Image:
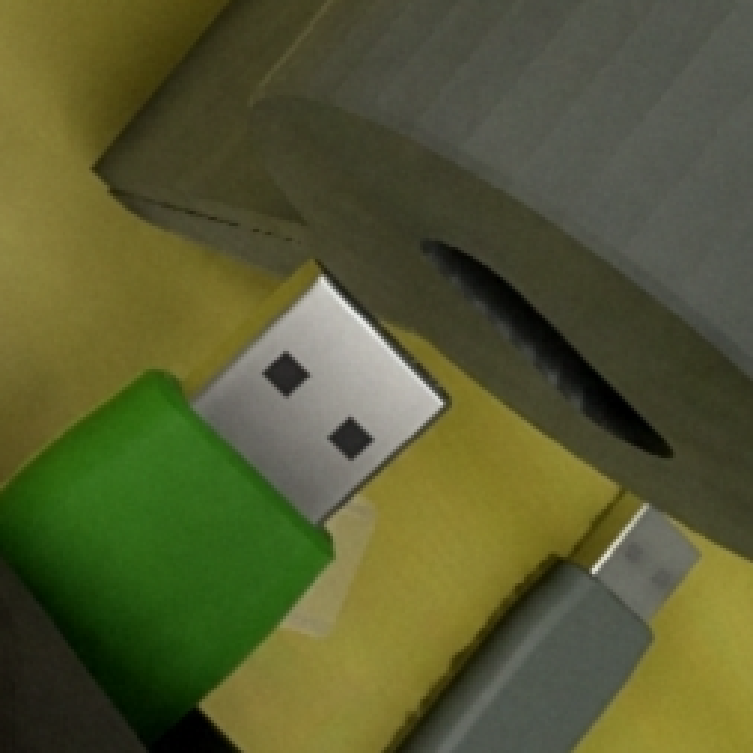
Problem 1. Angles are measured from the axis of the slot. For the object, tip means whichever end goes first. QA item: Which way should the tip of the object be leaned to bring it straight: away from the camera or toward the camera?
The tip should be leaned 10.7° away from the camera.
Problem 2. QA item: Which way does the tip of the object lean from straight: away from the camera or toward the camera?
The tip leans 10.7° toward the camera.
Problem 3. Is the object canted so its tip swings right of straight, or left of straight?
Right
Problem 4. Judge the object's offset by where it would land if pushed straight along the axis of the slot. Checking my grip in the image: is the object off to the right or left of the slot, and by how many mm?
Left, 8.4 mm
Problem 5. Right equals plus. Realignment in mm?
8.4 mm
